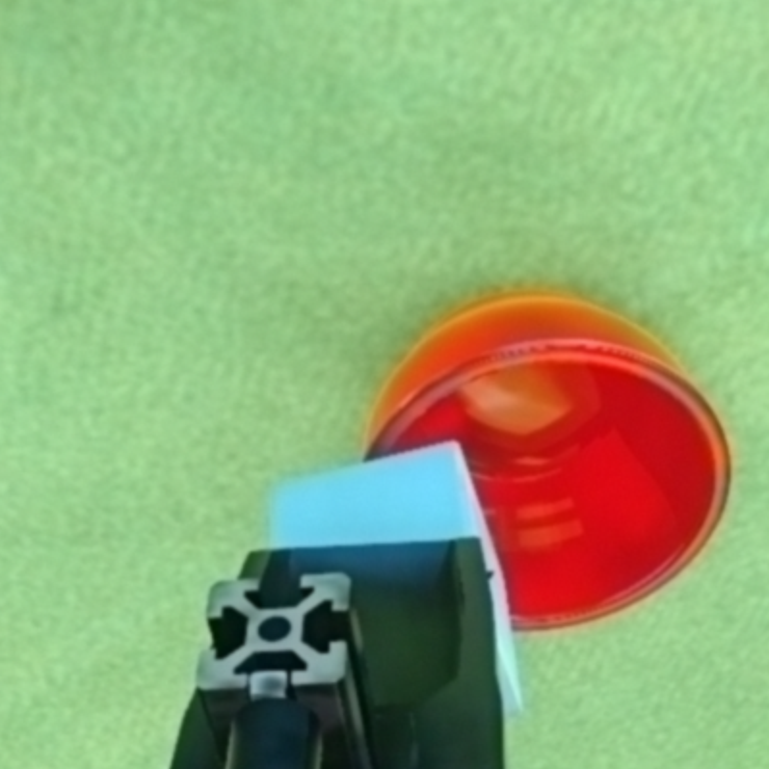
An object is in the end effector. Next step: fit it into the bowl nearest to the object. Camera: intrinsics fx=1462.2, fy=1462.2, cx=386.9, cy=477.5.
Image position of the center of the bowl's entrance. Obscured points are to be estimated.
[543, 501]

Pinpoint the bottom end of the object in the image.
[390, 529]

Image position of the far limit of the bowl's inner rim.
[556, 618]

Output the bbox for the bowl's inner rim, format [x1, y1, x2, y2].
[374, 364, 712, 620]

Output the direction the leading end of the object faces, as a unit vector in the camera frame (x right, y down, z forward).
[-0.05, -0.66, 0.75]

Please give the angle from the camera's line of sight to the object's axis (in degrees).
43

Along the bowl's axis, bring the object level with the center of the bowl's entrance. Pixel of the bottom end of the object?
[388, 512]

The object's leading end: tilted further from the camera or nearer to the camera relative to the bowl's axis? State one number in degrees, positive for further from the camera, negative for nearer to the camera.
-1

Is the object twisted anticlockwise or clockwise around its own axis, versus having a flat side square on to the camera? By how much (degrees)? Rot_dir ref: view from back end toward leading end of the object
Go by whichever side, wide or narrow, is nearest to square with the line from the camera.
13 degrees anticlockwise

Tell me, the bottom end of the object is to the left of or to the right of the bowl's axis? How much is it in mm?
19 mm left

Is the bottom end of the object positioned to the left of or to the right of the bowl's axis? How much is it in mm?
19 mm left

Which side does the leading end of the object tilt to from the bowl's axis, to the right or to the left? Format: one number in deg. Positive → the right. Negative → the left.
+1
